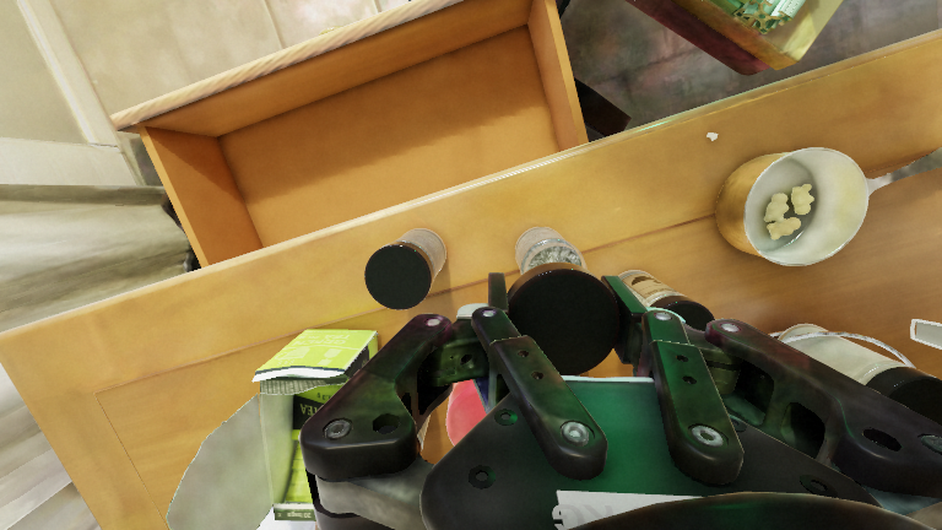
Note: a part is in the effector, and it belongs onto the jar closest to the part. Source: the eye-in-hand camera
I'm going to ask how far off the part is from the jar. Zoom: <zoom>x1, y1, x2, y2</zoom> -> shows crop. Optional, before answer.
<zoom>390, 190, 650, 450</zoom>
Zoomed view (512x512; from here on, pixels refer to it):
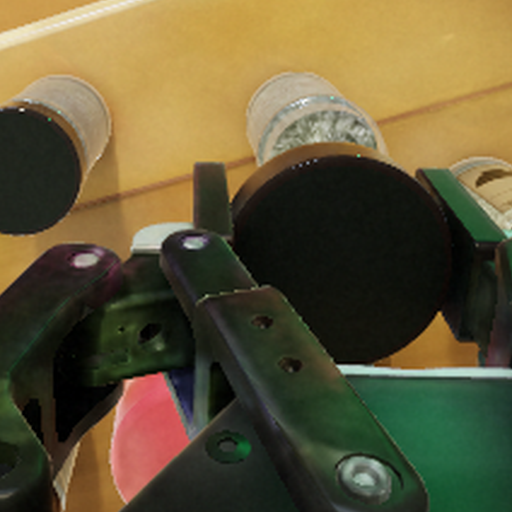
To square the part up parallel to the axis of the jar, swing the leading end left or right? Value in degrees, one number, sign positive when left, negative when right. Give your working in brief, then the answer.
Leading end at (327,244)
10 mm back along its center line: (336,262)
If it were straight, that would be at (335,261)
The difference has a component of 0.6 px right
At about 5.1 px/mm, that's 0.6 / 5.1 = 0.1 mm
Its tail end leans asin(0.1 / 10) = 1° that way, so its leading end points left
=> -1
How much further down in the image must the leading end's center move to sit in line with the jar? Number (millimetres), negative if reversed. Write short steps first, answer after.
Leading end at (327,244), jar at (321,159)
Gap along the axis ≈ 101.9 mm
Pushed straight on, it lands at (277,141)
Its miss has a component of 17.0 px up in the image
Scale that way ≈ 2.82 px/mm
Offset = 17.0 / 2.82 = 6.0 mm
=> 6.0
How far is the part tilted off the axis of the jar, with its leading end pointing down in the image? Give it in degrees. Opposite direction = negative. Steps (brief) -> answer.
Leading end at (327,244)
10 mm back along its center line: (336,262)
If it were straight, that would be at (335,261)
The difference has a component of 0.5 px down in the image
At about 4.76 px/mm, that's 0.5 / 4.76 = 0.1 mm
Its tail end leans asin(0.1 / 10) = 1° that way, so its leading end points up in the image
=> -1
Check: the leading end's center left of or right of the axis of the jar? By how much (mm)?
left, 15.3 mm
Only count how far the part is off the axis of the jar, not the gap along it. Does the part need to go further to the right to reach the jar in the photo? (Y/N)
Y
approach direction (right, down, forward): [0.05, -0.22, 0.97]
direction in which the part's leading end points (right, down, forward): [0.04, -0.23, 0.97]
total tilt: 1°
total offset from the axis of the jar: 16.5 mm
